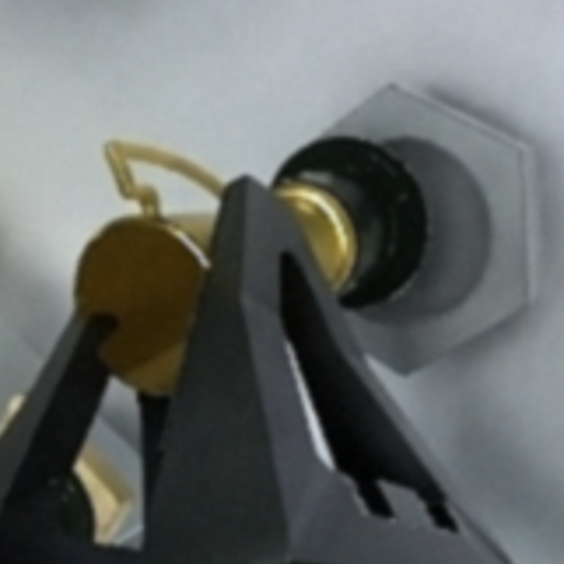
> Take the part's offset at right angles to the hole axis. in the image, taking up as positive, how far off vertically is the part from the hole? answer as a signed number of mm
+6.0 mm
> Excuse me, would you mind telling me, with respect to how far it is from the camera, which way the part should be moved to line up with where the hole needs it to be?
Nearer the camera
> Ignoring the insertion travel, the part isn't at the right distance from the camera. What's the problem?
It's too far from the camera.
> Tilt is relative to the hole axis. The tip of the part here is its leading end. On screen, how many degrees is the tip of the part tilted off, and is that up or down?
4°, up
